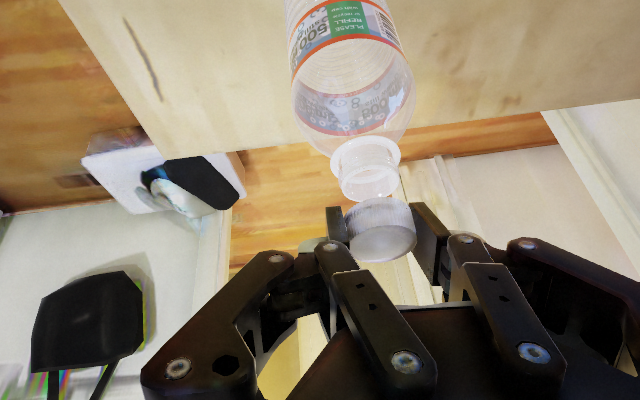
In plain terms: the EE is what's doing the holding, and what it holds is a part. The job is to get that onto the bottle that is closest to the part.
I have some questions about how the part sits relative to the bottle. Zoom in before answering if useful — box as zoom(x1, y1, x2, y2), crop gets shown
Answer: zoom(280, 140, 420, 280)
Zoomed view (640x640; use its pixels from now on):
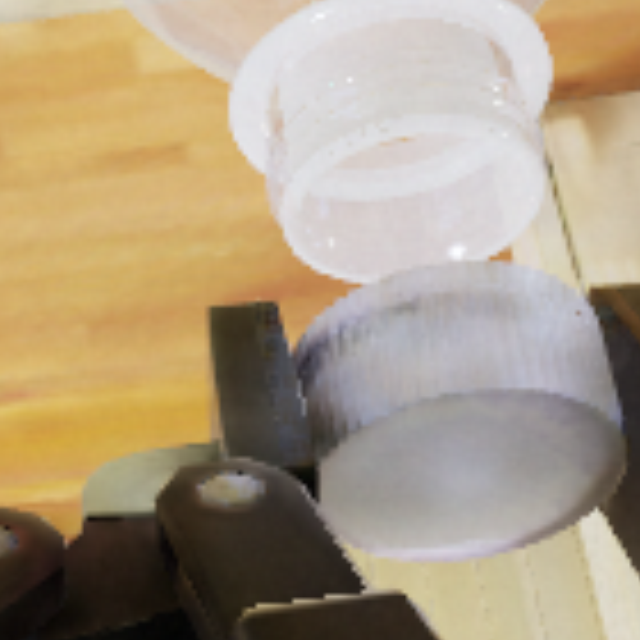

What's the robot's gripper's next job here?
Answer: Swing the part's rear end 5° farther from the camera, pivoting on its leading end. Move the part 12.0 mm closer to the camera. Then guide it straight on.

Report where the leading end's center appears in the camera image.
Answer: [442, 357]

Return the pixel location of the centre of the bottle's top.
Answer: [413, 210]

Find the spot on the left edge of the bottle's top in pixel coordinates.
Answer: [283, 236]

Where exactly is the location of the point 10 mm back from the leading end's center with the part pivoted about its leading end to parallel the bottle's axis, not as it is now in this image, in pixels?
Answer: [460, 446]

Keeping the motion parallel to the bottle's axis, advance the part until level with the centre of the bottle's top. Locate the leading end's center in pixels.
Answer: [426, 279]
